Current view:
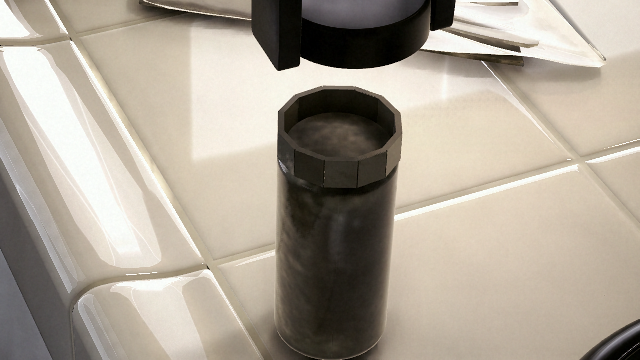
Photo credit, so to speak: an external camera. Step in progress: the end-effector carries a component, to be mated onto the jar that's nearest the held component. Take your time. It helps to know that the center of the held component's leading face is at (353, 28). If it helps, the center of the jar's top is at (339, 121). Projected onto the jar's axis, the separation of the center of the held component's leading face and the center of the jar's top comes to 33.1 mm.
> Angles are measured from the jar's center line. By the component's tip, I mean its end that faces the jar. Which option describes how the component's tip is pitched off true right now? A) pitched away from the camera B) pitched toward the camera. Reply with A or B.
B
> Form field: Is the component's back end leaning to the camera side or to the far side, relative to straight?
The back end leans 3° to the far side.
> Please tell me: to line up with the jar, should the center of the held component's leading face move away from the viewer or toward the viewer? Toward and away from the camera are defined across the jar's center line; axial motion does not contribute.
toward
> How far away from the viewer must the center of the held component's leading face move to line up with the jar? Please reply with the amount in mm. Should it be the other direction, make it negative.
-3
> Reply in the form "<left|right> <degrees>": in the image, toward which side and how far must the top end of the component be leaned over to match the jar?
right 3
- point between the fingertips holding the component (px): (351, 35)
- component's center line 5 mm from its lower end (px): (354, 14)
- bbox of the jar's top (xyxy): [276, 84, 402, 161]
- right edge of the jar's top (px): (403, 125)
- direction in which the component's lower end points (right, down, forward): [0.01, 0.80, 0.60]
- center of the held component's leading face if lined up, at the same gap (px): (344, 33)
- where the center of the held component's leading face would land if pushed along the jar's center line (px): (348, 116)
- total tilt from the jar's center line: 4 degrees
